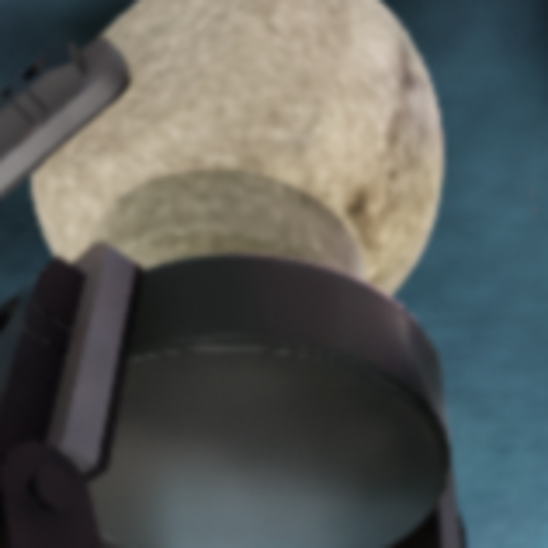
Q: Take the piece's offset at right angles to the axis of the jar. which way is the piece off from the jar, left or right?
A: right
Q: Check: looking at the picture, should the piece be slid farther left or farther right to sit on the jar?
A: Farther left
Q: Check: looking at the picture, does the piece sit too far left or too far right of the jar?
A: Too far right
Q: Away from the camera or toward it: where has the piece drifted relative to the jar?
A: Toward it
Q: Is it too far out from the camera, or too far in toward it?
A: Too far in toward the camera, 16.2 mm.
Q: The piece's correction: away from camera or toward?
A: Away from the camera.
